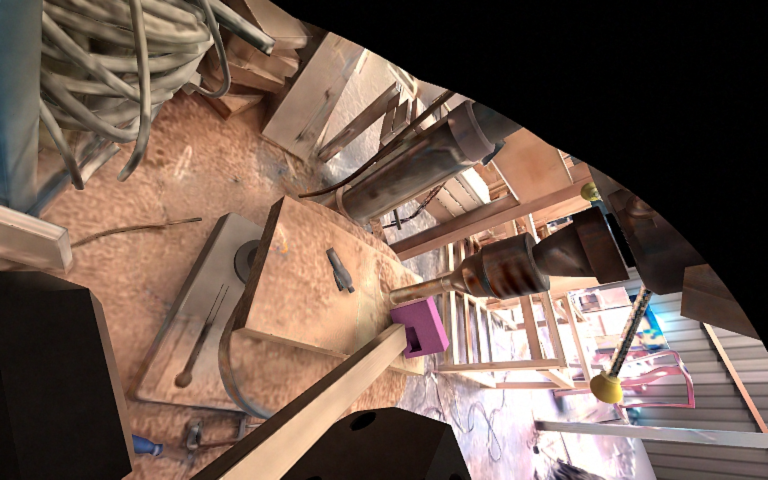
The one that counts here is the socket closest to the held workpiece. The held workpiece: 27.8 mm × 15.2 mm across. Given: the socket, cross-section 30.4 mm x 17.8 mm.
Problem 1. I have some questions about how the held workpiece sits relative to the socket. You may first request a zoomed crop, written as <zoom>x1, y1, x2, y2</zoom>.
<zoom>350, 290, 450, 390</zoom>
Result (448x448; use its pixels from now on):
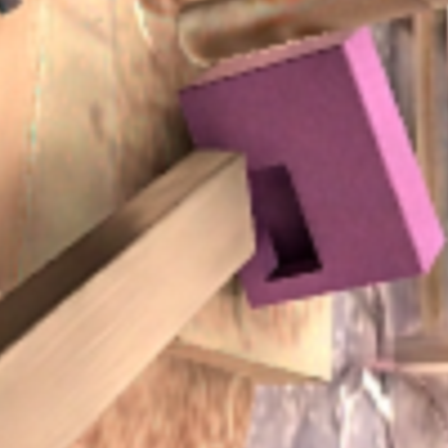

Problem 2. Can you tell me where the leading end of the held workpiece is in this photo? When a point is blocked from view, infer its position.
[225, 200]

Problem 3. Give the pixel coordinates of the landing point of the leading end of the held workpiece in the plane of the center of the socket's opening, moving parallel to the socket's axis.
[237, 188]

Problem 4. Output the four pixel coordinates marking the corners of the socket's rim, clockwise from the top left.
[229, 176], [285, 162], [323, 270], [266, 282]

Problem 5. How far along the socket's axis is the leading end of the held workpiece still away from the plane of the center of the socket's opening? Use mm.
Hard to tell at this size: about 0 to 27 mm. A closer look would settle it.

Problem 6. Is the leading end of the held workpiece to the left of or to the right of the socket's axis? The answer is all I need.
Left

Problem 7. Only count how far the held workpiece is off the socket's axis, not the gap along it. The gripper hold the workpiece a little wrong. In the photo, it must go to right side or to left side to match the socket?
Right side

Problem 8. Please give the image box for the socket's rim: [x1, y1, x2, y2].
[229, 162, 323, 282]

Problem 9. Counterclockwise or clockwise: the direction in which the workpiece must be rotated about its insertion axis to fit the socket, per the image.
counterclockwise

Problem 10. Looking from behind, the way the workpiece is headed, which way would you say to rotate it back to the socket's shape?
Counterclockwise.

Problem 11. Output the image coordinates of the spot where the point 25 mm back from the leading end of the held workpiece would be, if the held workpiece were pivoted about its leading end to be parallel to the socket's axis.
[189, 233]

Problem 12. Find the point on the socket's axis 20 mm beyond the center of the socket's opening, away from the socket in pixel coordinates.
[251, 249]

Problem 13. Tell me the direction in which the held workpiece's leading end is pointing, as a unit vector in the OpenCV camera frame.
[0.43, -0.04, 0.90]

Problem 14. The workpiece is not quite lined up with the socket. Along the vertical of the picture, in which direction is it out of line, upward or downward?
Upward

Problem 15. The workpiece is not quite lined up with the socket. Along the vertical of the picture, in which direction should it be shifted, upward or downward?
Downward

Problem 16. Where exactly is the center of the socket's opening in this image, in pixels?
[275, 222]

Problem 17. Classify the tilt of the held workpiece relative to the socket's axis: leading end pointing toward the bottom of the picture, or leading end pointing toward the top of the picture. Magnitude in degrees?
0°
